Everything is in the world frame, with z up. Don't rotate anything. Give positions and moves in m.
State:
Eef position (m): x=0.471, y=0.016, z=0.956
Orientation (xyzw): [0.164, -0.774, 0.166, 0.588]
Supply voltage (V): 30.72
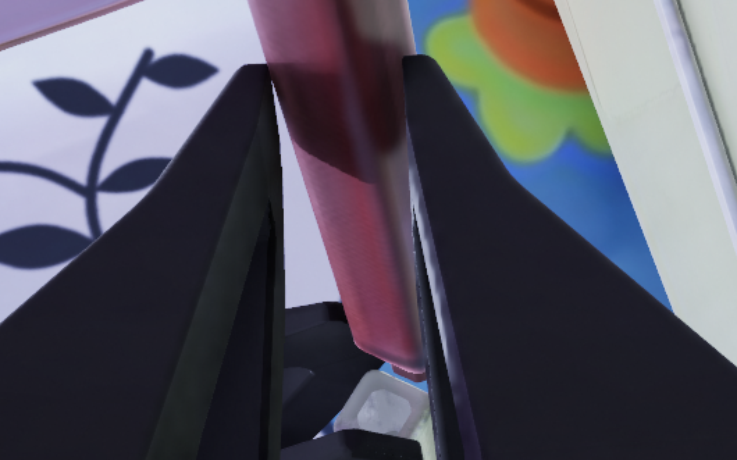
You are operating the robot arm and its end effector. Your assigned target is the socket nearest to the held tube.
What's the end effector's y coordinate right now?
0.016
